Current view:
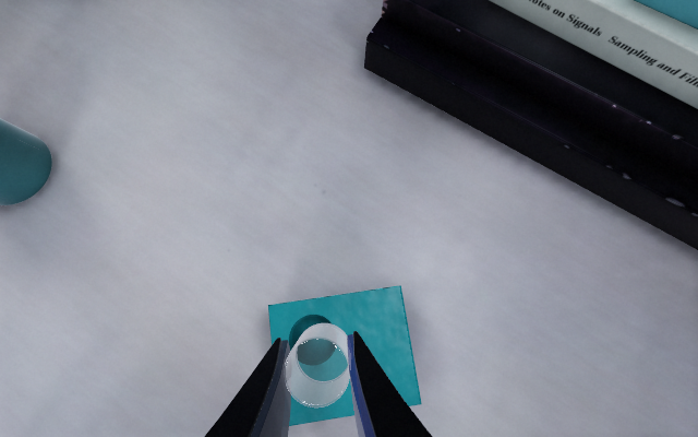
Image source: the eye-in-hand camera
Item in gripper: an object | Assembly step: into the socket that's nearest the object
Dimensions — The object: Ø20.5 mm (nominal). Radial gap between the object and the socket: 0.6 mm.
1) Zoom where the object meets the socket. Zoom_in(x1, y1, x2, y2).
zoom_in(250, 260, 400, 410)
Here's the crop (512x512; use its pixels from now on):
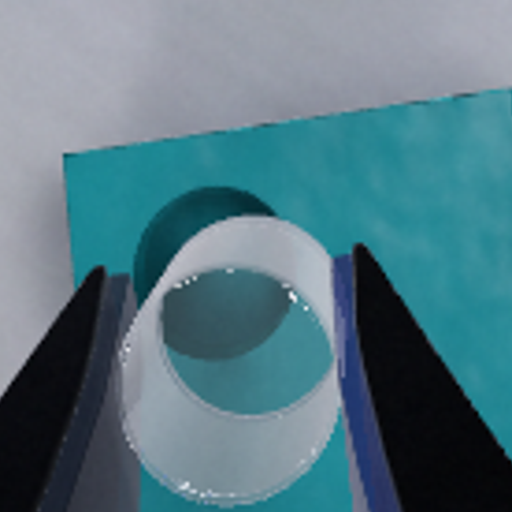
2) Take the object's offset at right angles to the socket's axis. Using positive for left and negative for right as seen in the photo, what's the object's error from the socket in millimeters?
-6.8 mm
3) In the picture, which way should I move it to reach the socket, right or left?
left
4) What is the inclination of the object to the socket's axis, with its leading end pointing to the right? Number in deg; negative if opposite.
+1.0
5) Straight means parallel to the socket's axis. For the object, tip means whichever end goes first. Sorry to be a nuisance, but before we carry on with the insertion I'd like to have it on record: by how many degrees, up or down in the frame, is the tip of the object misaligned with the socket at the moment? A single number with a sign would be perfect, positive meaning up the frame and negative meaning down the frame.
+2.7°
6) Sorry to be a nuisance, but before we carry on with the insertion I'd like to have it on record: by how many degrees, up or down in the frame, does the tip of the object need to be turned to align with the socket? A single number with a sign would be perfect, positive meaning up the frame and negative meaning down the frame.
-2.7°
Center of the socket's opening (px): [214, 272]
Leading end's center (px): [251, 316]
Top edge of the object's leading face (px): [253, 215]
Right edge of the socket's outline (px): [297, 272]
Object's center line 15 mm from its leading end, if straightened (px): [242, 345]
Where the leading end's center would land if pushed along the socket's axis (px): [265, 275]
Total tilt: 2.9°
